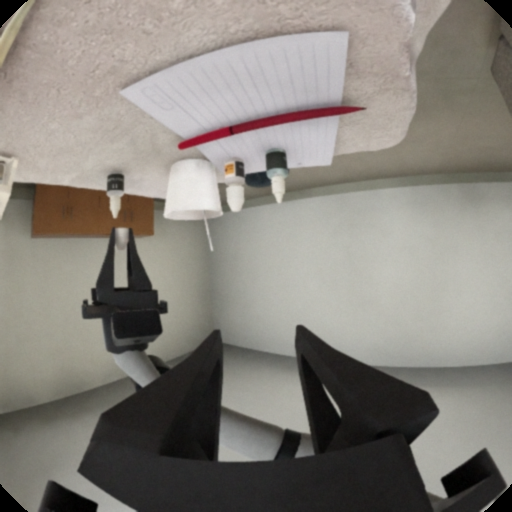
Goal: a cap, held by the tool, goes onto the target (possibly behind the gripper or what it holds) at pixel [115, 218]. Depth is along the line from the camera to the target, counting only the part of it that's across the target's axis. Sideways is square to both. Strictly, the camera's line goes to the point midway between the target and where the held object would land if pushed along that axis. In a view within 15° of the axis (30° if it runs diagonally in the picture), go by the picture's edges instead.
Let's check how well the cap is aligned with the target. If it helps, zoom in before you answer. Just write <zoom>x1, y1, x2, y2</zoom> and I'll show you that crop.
<zoom>80, 190, 180, 290</zoom>
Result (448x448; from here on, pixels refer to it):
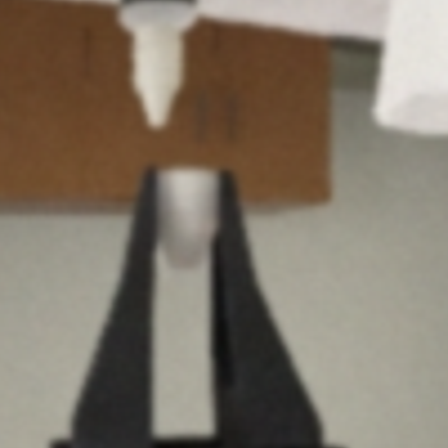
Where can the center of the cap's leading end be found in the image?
(185, 174)
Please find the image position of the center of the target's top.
(157, 125)
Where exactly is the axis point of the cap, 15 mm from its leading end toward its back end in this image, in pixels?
(185, 228)
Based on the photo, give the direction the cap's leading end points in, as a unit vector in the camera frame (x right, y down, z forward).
[-0.05, -1.00, 0.01]
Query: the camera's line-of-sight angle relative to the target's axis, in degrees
80
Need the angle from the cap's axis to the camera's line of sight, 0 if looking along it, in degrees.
82
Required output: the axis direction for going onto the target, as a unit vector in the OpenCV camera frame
[-0.05, -1.00, -0.01]
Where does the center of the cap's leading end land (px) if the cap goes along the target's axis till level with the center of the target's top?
(185, 131)
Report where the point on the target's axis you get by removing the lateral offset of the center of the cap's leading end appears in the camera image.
(157, 170)
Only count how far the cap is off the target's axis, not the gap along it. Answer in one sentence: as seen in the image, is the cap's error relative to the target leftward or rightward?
Its error is rightward.
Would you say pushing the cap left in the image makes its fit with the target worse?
No
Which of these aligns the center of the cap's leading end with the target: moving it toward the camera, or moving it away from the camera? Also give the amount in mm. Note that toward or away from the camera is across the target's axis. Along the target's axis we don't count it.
Can't tell exactly from this view: probably between 26 mm toward and 3 mm away. A closer look or another angle would help.
